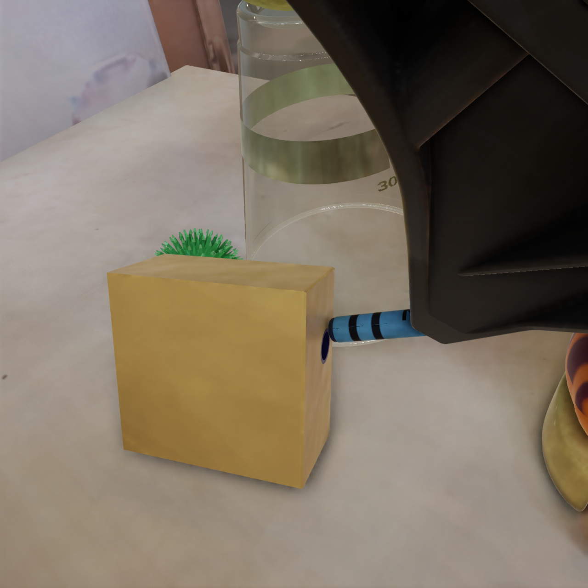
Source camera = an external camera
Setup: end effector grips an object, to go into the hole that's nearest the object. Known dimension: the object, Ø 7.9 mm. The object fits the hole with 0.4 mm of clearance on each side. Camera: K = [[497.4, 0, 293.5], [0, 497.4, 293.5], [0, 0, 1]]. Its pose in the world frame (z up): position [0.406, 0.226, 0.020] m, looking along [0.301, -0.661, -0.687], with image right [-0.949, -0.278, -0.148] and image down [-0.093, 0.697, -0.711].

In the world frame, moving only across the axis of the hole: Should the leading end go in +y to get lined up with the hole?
Yes
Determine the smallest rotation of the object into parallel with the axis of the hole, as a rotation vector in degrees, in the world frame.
[0, -17, 0]
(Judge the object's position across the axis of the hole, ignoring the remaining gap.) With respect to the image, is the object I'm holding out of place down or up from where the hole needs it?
up
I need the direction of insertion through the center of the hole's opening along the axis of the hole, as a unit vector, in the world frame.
[1.00, 0.00, 0.00]
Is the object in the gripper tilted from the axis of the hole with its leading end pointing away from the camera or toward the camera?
Away
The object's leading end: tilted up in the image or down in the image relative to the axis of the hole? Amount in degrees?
Down, 10°
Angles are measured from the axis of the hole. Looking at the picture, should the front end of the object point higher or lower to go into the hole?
higher
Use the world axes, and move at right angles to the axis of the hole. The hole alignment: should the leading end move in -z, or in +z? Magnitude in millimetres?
-z, 2 mm
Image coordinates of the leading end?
[333, 330]
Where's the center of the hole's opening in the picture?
[325, 345]
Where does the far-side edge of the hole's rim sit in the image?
[328, 346]
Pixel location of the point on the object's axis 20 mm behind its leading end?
[396, 324]
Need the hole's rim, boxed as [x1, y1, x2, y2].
[321, 331, 329, 360]
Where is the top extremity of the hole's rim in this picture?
[327, 331]
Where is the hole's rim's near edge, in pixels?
[322, 345]
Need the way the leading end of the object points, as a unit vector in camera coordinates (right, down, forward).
[-0.86, 0.12, 0.50]
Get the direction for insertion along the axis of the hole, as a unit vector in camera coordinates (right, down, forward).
[-0.95, -0.09, 0.30]
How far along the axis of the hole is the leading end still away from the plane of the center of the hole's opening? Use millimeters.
1 mm
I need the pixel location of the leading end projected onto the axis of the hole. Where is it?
[330, 346]
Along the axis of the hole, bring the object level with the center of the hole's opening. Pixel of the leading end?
[328, 329]
